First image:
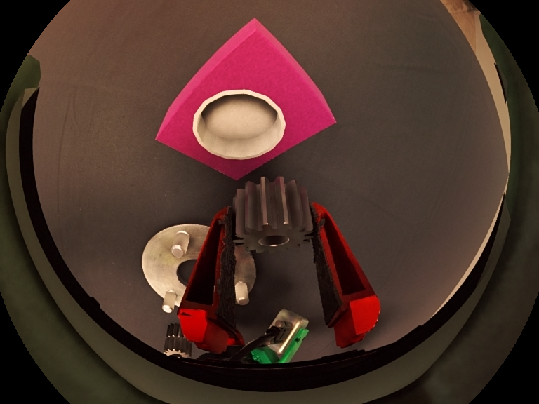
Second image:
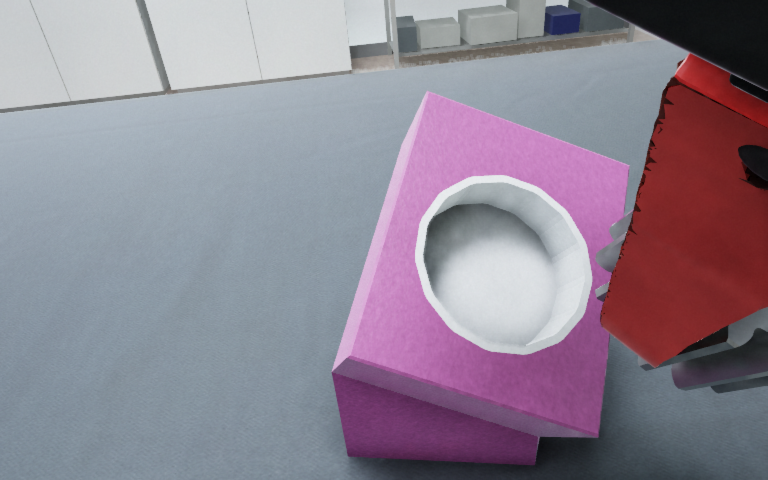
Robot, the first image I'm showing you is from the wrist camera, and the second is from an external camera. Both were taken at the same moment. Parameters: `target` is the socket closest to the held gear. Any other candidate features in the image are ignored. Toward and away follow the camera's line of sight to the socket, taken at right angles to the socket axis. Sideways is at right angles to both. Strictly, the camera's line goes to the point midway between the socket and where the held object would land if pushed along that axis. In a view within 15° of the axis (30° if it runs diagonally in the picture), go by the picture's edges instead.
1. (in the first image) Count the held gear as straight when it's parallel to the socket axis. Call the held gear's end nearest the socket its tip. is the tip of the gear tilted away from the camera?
yes
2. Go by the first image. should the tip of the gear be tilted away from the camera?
no
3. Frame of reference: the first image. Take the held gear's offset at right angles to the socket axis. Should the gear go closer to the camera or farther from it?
Closer
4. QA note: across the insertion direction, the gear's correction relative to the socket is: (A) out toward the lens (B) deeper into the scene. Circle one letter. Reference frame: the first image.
A
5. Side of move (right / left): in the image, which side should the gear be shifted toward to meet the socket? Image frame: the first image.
Left
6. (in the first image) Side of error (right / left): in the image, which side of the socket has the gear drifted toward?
Right
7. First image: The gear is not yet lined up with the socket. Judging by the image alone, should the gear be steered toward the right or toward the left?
Toward the left
